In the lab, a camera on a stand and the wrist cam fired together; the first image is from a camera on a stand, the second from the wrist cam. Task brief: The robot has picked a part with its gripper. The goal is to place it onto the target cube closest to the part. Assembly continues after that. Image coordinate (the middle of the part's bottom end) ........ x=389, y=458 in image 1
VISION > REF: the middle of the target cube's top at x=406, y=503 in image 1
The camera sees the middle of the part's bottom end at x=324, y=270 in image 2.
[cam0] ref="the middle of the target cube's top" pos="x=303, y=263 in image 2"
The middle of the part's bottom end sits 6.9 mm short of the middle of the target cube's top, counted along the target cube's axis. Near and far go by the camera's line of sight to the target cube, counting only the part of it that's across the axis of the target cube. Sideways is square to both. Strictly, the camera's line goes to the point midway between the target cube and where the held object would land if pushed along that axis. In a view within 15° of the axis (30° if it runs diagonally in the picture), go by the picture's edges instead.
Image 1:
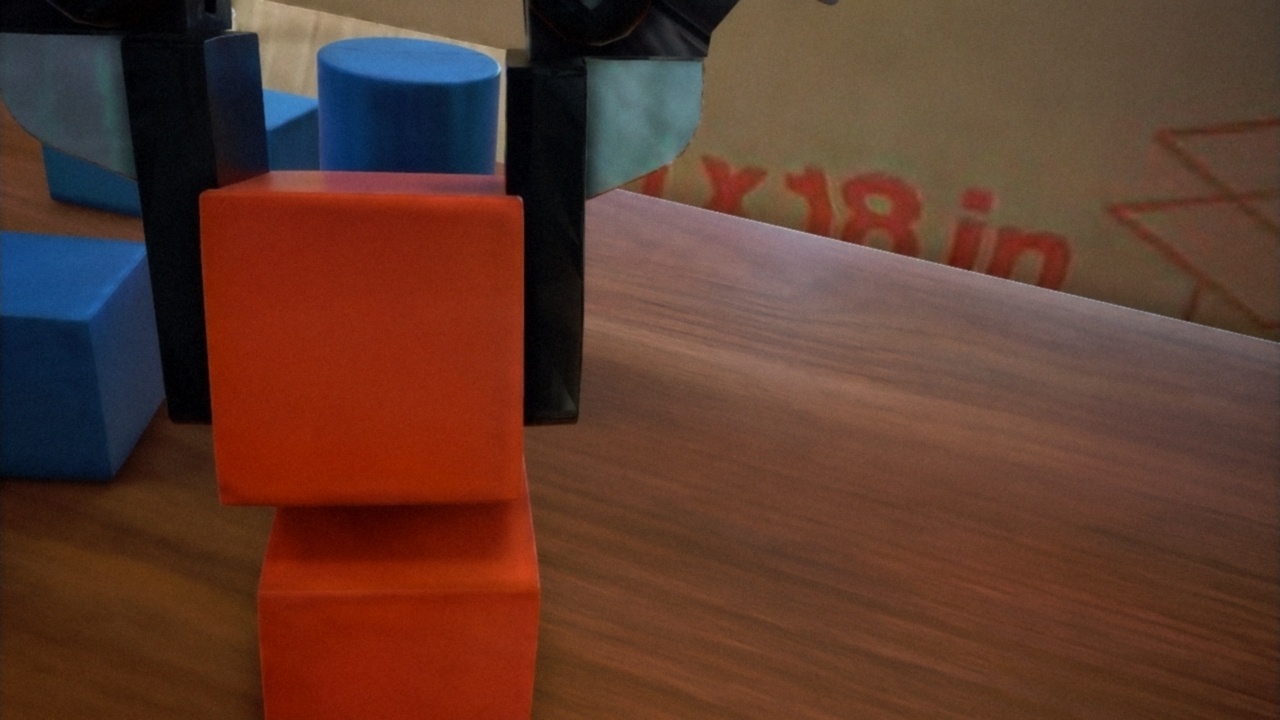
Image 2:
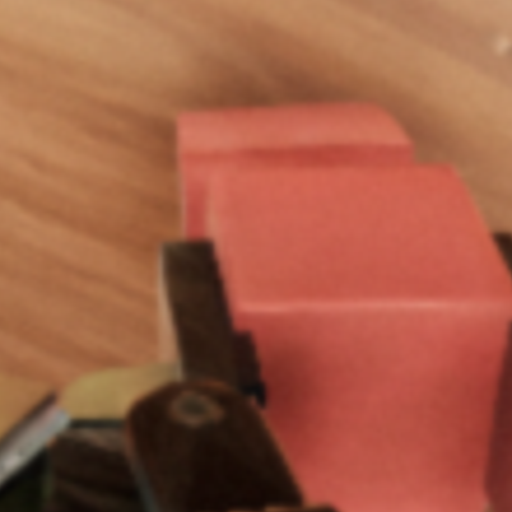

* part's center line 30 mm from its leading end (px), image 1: x=382, y=184
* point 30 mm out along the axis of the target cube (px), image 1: x=410, y=265
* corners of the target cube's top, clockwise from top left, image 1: x=291, y=431, x=523, y=433, x=543, y=589, x=253, y=595
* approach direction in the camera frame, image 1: [-0.12, 0.87, 0.48]
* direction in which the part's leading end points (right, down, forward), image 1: [-0.03, 0.97, 0.24]
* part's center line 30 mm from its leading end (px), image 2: x=369, y=419
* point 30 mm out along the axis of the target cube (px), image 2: x=331, y=337
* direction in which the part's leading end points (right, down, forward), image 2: [0.00, -0.43, 0.90]
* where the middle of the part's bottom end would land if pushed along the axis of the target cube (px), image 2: x=318, y=256
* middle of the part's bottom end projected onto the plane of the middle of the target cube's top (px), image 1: x=389, y=507

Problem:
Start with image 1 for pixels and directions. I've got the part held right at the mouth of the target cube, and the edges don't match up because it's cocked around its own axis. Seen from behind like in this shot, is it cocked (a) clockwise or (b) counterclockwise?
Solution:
a

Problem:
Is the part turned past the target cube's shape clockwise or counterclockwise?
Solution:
clockwise

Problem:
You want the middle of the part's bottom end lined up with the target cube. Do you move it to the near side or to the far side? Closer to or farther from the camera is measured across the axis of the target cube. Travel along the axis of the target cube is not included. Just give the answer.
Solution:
far side

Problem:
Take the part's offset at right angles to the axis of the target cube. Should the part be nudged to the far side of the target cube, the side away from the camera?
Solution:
Yes

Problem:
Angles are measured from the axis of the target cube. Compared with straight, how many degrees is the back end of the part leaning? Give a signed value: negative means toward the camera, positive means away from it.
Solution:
+16°

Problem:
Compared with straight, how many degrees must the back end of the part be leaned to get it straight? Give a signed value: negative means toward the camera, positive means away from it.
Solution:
-16°

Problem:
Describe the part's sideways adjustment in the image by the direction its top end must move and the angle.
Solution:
Right, 2°

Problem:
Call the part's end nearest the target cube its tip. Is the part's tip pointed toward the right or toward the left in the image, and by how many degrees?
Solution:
Toward the right, 2°

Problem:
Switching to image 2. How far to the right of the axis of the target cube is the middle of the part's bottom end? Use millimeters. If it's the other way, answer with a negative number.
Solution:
+2

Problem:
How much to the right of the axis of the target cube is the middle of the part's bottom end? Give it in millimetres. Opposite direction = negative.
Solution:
+2
